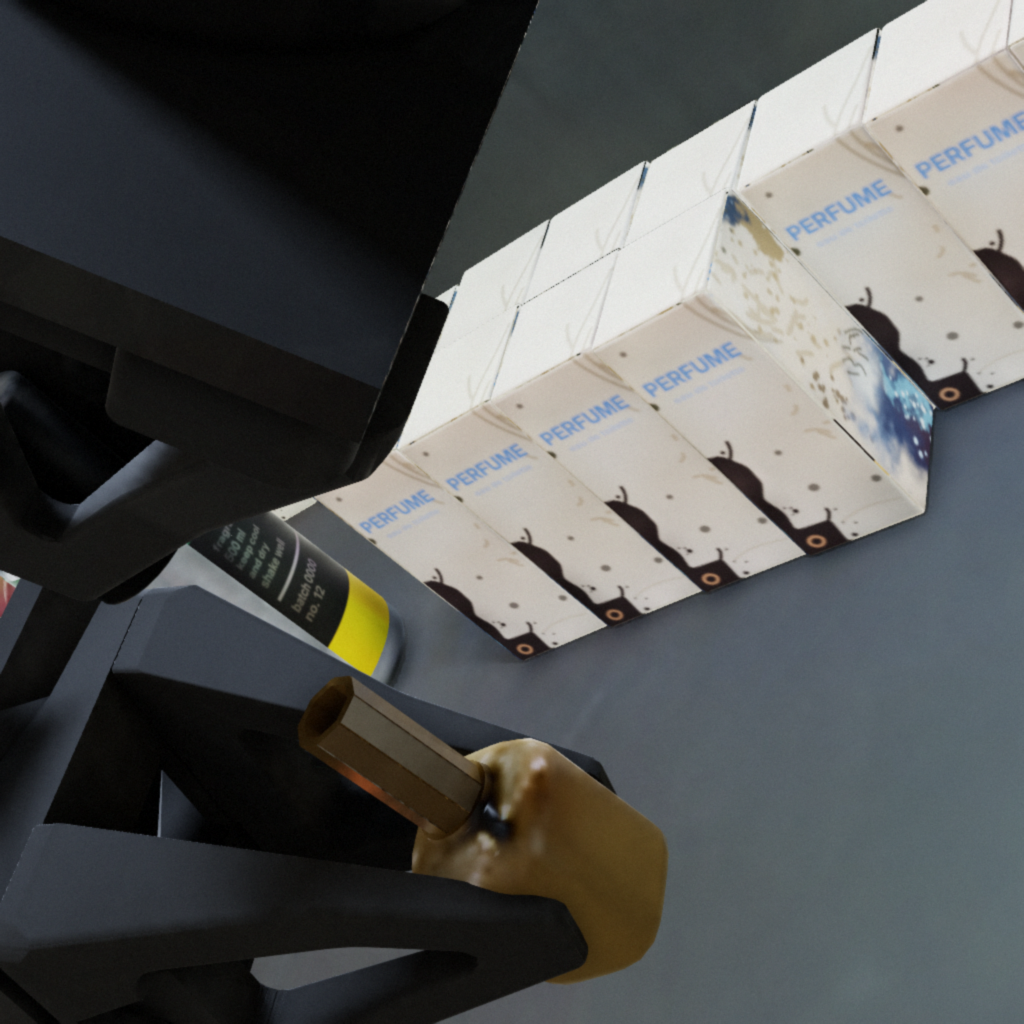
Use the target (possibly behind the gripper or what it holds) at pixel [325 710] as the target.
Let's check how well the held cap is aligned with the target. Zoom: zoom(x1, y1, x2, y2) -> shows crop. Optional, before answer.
zoom(0, 340, 480, 820)
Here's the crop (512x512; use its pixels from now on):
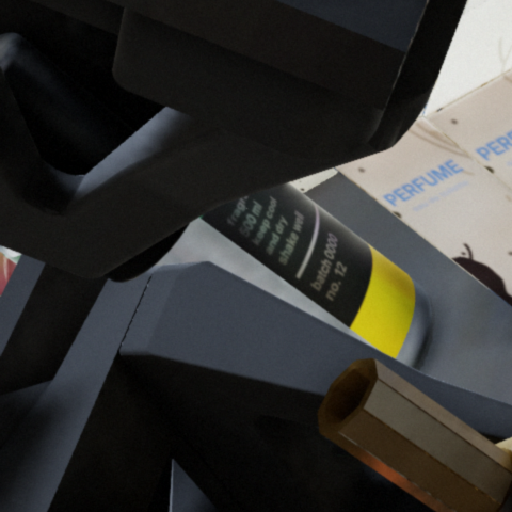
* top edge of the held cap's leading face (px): (199, 184)
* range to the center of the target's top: 23.0 cm
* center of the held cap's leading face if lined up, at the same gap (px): (146, 253)

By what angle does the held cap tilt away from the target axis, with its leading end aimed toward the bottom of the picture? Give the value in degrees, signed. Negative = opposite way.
2.8

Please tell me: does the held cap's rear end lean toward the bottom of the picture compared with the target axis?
no

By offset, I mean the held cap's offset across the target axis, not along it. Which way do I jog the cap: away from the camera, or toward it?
toward

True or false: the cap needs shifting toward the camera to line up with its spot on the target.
True

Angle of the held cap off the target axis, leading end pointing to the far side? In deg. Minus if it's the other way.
2.1

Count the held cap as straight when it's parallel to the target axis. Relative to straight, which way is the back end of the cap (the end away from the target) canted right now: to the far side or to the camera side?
Camera side
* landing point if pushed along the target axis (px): (355, 376)
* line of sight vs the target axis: 64.2 degrees

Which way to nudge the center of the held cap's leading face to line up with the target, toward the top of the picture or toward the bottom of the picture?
down
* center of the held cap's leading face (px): (157, 233)
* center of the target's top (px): (346, 395)
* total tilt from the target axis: 3.5 degrees
